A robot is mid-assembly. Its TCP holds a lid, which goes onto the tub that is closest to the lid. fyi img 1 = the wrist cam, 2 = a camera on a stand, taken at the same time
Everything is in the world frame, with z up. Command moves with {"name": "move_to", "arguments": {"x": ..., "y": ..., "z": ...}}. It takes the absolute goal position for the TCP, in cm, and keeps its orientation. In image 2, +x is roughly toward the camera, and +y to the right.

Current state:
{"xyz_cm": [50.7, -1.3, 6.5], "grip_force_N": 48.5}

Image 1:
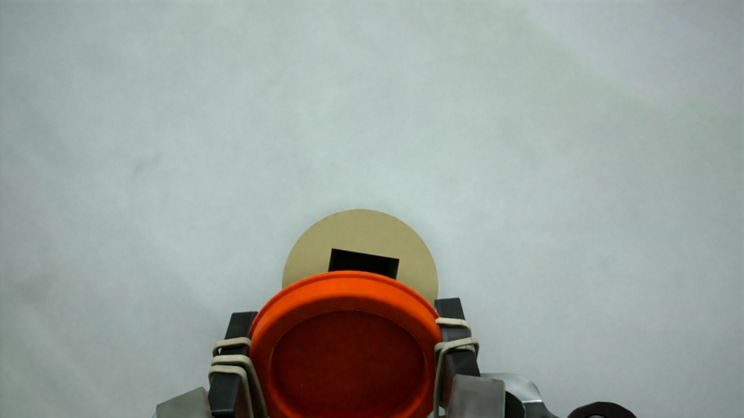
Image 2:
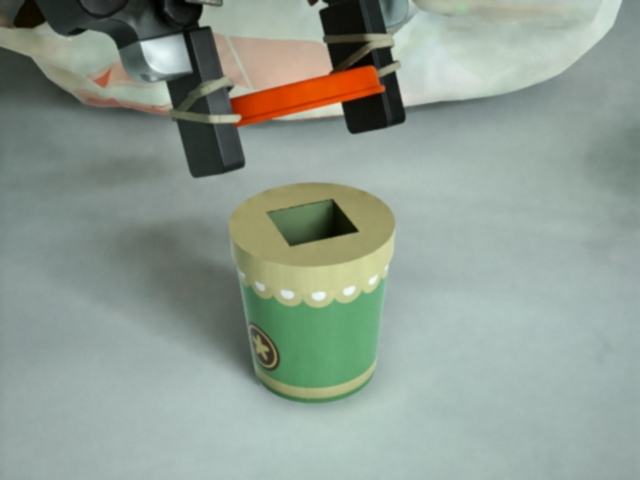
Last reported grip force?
48.5 N
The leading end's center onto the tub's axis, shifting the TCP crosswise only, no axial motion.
{"name": "move_to", "arguments": {"x": 52.1, "y": -0.8, "z": 6.5}}
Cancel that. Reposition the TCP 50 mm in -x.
{"name": "move_to", "arguments": {"x": 45.7, "y": -1.3, "z": 6.5}}
